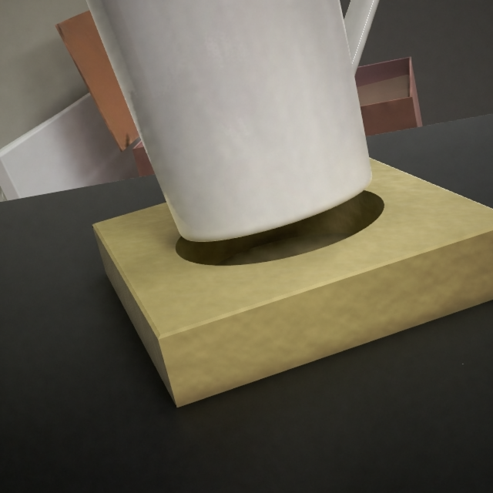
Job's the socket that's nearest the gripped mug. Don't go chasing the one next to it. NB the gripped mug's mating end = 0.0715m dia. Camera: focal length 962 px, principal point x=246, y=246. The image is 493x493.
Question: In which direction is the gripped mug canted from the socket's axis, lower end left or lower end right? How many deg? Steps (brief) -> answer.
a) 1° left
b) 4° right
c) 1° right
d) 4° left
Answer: Lower end at x=276, y=207
50 mm back along its center line: x=234, y=66
If it were straight, that would be at x=244, y=64
The difference has a component of 10.9 px left
At about 3.03 px/mm, that's 10.9 / 3.03 = 3.6 mm
Its rear end leans asin(3.6 / 50) = 4° that way, so its lower end points right
=> b

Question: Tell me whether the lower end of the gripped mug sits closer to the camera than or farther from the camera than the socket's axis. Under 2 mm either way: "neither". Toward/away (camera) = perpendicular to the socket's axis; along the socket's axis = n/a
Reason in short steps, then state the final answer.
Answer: Lower end at x=276, y=207, socket at x=278, y=223
Gap along the axis ≈ 5.4 mm
Pushed straight in, it lands at x=279, y=222
Its miss has a component of 0.9 px farther from the camera
Scale that way ≈ 0.87 px/mm
Offset = 0.9 / 0.87 = 1.0 mm
=> neither

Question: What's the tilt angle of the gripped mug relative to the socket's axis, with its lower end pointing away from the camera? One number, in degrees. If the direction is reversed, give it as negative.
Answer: -6

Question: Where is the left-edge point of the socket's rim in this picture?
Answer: x=175, y=246

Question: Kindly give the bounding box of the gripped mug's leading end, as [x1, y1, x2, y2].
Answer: [181, 175, 372, 243]

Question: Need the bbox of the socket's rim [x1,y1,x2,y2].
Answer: [175, 187, 384, 265]

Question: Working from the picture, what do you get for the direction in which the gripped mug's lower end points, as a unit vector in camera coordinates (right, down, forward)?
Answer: [0.29, 0.93, 0.22]

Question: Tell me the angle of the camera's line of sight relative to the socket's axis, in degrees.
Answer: 72

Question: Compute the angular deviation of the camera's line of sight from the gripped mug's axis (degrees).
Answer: 79
